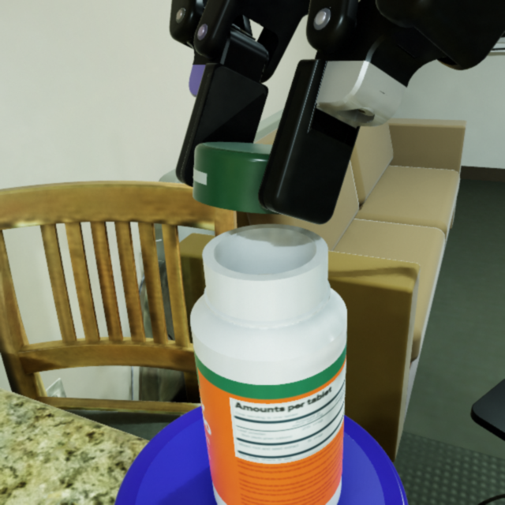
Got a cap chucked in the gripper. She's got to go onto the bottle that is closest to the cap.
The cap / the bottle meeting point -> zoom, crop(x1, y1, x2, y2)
crop(120, 120, 380, 380)
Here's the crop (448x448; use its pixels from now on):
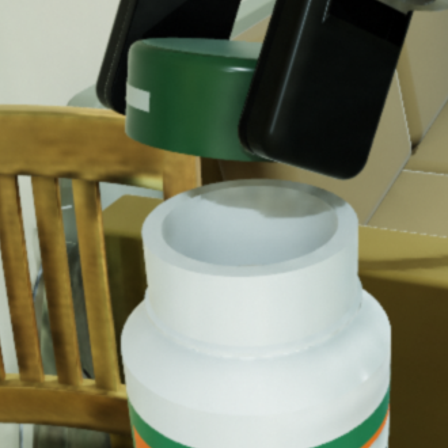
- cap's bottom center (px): [236, 137]
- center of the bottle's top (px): [249, 222]
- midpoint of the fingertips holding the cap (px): [211, 147]
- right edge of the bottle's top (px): [357, 216]
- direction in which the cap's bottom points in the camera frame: [-0.08, 0.96, 0.28]
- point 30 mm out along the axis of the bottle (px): [240, 54]
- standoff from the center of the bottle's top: 14.1 mm
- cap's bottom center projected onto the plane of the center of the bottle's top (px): [240, 210]

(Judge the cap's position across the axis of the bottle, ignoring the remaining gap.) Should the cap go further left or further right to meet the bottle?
right

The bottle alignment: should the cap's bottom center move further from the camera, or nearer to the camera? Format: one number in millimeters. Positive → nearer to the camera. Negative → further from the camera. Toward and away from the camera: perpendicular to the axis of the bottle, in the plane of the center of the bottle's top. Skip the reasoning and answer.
4.8

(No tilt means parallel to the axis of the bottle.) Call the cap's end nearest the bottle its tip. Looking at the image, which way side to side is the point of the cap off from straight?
Left

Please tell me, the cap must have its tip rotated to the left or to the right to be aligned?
To the right.

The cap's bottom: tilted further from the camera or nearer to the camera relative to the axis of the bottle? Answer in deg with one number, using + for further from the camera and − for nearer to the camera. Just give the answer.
-11

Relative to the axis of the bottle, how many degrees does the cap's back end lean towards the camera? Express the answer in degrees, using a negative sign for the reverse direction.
-11
